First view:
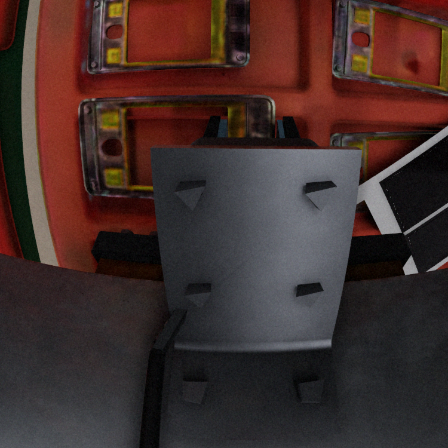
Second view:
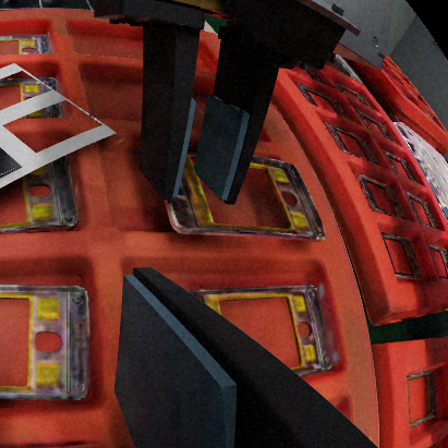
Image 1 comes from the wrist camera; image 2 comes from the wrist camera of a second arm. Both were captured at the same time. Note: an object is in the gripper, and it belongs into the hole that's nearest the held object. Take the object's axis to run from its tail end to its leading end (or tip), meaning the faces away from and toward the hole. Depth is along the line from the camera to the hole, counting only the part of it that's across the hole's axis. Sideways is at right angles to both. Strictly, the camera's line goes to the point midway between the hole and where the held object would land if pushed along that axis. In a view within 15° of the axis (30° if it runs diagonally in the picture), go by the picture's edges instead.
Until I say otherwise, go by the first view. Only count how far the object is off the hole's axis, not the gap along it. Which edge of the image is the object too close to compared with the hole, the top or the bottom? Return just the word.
top
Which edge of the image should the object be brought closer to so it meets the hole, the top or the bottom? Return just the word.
bottom
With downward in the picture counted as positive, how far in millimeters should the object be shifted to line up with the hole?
+17.8 mm
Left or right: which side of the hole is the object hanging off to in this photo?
left
